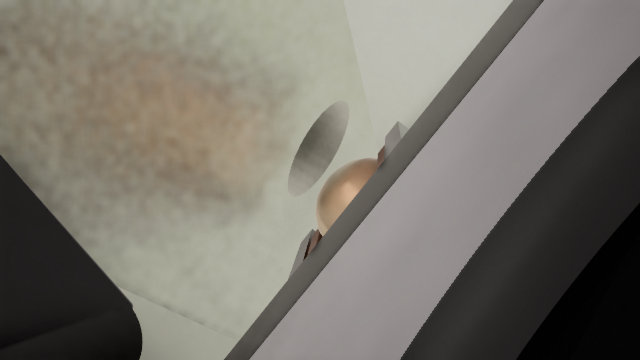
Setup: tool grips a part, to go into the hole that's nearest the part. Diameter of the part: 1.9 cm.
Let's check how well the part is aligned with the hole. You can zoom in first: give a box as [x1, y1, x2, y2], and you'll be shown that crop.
[150, 40, 380, 270]
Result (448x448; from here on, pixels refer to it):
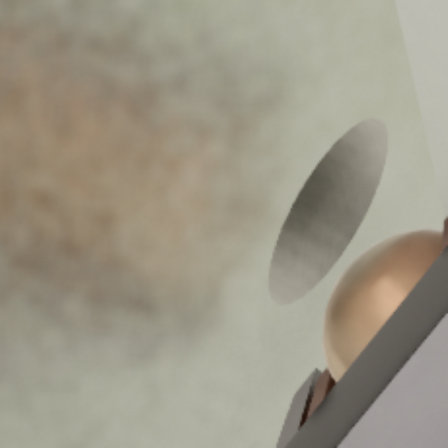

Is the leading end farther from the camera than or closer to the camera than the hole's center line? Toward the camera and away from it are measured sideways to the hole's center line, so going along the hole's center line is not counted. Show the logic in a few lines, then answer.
Leading end at (355, 265), hole at (330, 212)
Gap along the axis ≈ 7.1 mm
Pushed straight in, it lands at (293, 229)
Its miss has a component of 23.4 px closer to the camera
Scale that way ≈ 3.42 px/mm
Offset = 23.4 / 3.42 = 6.8 mm
Answer: closer

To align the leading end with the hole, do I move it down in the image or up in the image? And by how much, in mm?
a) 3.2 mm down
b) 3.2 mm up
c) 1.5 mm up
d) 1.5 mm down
b

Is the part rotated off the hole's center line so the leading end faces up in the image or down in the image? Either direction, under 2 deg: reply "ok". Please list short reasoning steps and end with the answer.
Leading end at (355, 265)
10 mm back along its center line: (430, 337)
If it were straight, that would be at (446, 317)
The difference has a component of 24.8 px down in the image
At about 10.93 px/mm, that's 24.8 / 10.93 = 2.3 mm
Its tail end leans asin(2.3 / 10) = 13° that way, so its leading end points up in the image
Answer: up
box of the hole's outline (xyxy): [268, 118, 388, 304]
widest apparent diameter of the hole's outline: 211 px
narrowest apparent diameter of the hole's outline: 69 px
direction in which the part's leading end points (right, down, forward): [-0.68, -0.66, 0.31]
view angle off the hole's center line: 71 deg
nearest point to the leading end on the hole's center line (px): (389, 246)
